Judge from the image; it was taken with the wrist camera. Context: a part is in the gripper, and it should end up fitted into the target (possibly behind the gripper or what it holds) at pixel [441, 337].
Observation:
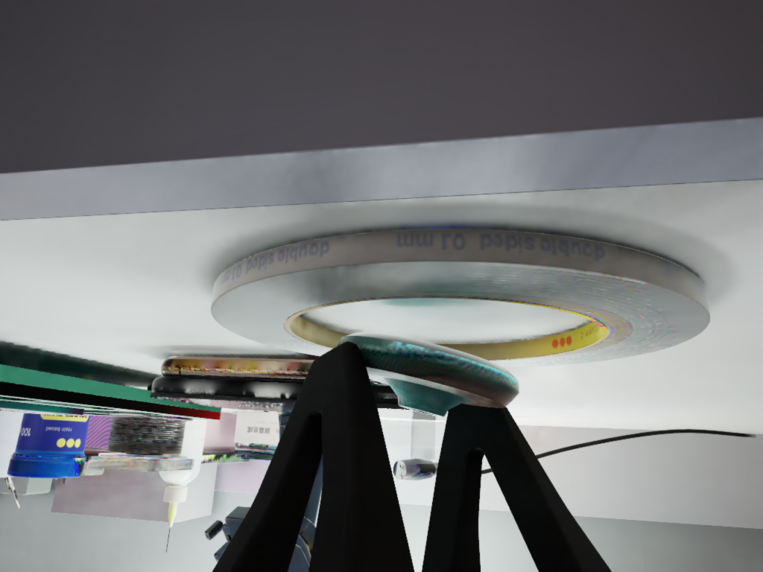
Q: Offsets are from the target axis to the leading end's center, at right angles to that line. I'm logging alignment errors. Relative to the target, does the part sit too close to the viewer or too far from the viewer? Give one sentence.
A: It sits too close to the viewer.
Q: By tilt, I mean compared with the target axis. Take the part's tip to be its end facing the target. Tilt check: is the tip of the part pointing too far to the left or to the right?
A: right
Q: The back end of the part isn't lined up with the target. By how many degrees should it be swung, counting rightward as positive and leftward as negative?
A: +12°
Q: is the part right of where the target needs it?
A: no
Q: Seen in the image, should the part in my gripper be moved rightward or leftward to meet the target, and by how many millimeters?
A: Rightward, 2.7 mm
